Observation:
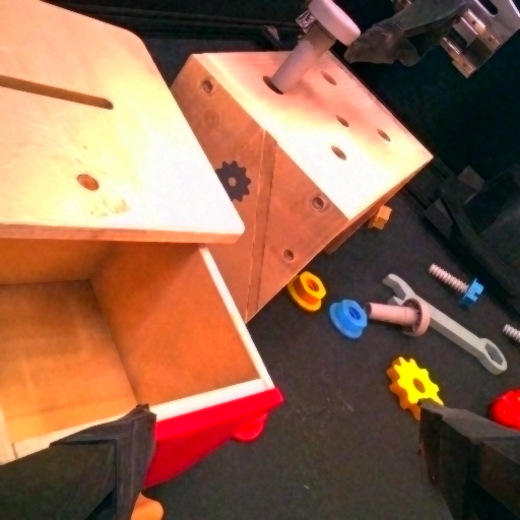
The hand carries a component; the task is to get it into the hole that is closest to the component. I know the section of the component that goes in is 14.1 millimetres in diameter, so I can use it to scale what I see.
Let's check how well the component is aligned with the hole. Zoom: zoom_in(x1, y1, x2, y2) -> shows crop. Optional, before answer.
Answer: zoom_in(230, 10, 350, 130)
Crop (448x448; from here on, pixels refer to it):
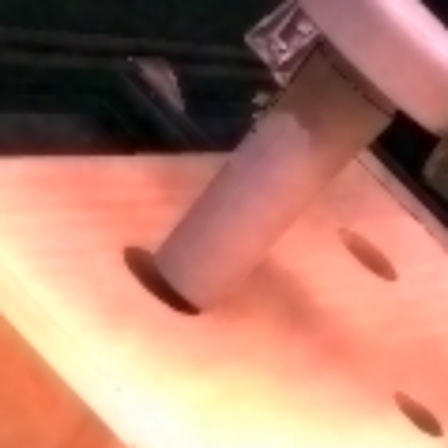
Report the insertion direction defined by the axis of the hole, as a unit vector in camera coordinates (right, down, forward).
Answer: [-0.58, 0.61, 0.55]
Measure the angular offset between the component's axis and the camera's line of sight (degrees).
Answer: 76°
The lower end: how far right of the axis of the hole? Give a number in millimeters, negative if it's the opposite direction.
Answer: 3.0
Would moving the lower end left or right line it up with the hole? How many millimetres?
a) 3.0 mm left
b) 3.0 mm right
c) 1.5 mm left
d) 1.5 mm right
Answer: a
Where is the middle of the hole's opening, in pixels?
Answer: (162, 280)
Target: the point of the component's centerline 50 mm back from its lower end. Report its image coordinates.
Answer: (387, 40)
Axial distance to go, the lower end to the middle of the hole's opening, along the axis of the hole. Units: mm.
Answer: 1.1 mm
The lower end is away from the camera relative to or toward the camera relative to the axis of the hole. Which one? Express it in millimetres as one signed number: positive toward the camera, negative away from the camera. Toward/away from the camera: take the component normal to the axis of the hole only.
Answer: -1.5
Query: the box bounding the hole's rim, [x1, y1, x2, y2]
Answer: [122, 246, 201, 315]
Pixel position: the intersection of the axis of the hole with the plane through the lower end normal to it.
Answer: (166, 275)
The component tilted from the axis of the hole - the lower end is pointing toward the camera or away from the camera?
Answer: toward
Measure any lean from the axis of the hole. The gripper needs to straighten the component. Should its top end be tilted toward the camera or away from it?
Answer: toward
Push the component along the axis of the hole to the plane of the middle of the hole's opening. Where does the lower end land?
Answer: (178, 290)
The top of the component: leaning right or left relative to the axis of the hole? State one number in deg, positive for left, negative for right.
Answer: -3
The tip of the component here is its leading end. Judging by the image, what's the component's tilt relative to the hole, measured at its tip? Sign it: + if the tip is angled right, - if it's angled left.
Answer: -3°
